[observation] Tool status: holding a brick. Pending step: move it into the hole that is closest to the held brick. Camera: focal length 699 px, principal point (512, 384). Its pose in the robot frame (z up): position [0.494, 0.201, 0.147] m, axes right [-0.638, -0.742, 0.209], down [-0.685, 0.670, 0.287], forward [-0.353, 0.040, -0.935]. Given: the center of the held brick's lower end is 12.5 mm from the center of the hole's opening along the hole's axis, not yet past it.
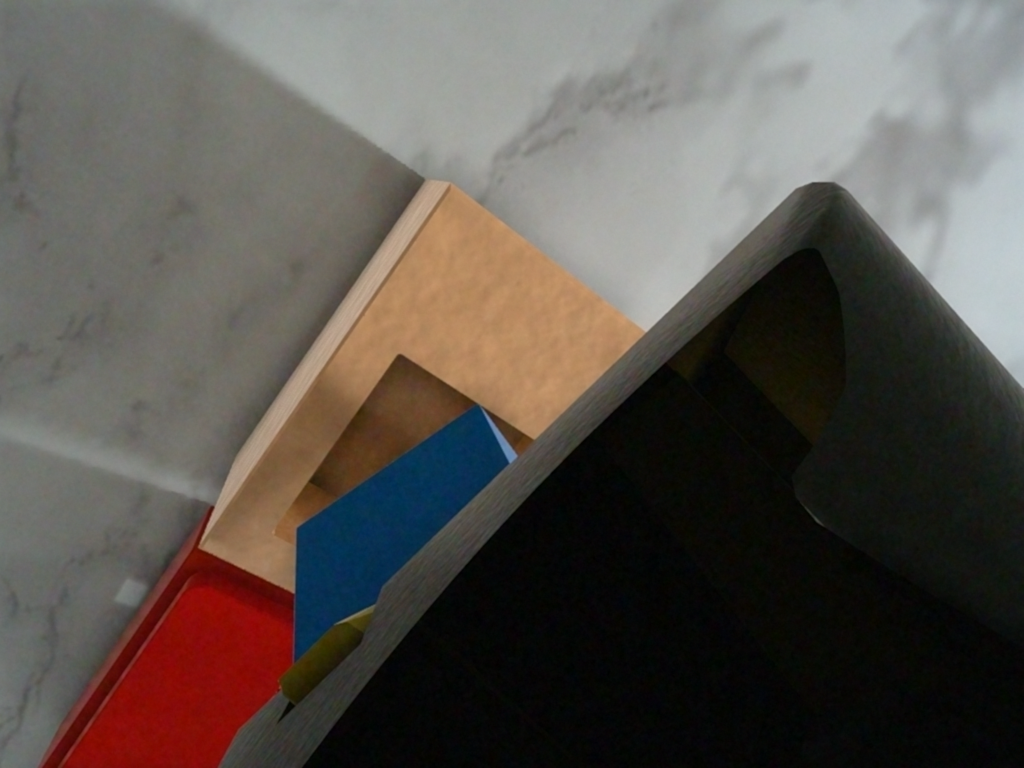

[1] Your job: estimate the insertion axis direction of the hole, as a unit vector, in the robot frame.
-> [0.00, 0.00, -1.00]

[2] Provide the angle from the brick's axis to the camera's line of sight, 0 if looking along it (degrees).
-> 37

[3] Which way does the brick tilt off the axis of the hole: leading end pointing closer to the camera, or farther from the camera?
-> Closer

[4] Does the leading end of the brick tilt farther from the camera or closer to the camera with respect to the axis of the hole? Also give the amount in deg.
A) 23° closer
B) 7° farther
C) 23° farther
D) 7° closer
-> D

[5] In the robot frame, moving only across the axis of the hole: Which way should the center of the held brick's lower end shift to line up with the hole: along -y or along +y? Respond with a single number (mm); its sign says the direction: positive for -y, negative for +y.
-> -1

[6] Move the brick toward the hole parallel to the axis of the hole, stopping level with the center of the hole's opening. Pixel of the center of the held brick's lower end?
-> (438, 498)

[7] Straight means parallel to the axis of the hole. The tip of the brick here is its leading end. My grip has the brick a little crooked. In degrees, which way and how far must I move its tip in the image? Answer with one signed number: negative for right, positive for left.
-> -2°

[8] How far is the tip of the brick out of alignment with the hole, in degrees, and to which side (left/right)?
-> 2 degrees, left

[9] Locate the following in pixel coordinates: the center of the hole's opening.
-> (427, 498)

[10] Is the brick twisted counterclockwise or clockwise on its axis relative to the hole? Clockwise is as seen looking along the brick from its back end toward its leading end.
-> Clockwise

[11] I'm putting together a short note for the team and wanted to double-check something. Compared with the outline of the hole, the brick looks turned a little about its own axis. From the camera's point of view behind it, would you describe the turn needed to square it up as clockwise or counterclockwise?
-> Counterclockwise

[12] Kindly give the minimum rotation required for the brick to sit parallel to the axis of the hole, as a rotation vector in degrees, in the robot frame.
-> [2, 7, 0]

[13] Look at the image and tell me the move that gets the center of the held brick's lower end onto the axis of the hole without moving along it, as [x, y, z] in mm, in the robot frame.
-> [1.2, 1.2, 0.0]

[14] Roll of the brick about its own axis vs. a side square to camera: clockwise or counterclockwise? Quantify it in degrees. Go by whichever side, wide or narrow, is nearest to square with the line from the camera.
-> 20° counterclockwise

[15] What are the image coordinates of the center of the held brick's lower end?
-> (447, 534)

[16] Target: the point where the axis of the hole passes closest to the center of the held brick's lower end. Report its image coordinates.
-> (435, 534)

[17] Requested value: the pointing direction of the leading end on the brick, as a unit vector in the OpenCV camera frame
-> [-0.26, -0.40, 0.88]

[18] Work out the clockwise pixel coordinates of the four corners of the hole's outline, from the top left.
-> (398, 352), (574, 465), (453, 625), (270, 533)

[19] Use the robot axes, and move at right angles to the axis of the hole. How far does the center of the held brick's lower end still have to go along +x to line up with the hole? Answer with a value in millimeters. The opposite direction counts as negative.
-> 1
